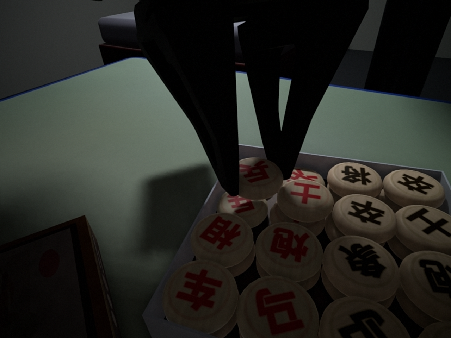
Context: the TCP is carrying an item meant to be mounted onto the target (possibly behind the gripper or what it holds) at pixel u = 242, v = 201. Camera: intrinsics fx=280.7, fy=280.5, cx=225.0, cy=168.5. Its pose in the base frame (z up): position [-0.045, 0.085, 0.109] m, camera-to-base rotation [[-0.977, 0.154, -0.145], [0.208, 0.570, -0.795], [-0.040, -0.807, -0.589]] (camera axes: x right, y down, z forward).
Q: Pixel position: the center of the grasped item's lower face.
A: [254, 184]
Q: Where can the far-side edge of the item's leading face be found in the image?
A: [254, 168]
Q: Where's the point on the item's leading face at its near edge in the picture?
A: [255, 202]
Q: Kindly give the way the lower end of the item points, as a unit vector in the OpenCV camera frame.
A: [0.04, 0.79, 0.61]
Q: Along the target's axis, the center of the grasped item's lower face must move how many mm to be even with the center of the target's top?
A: 11.5 mm
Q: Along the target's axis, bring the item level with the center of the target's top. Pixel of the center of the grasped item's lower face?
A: [254, 201]
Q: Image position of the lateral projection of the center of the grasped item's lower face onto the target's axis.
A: [242, 184]
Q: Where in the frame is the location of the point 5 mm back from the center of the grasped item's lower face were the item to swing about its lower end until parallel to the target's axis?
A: [254, 176]
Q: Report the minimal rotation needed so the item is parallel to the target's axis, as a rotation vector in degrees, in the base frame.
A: [1, 0, 0]
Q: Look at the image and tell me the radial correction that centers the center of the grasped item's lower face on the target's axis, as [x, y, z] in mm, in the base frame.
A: [6.0, -1.3, 0.0]
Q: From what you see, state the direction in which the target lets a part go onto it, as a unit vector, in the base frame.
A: [0.00, 0.00, -1.00]
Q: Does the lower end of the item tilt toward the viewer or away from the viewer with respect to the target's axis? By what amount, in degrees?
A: away, 1.2°
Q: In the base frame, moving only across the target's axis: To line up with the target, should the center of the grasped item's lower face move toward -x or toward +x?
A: +x
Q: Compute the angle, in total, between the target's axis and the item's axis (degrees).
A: 1.2°
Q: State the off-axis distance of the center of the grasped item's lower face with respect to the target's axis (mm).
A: 6.2 mm
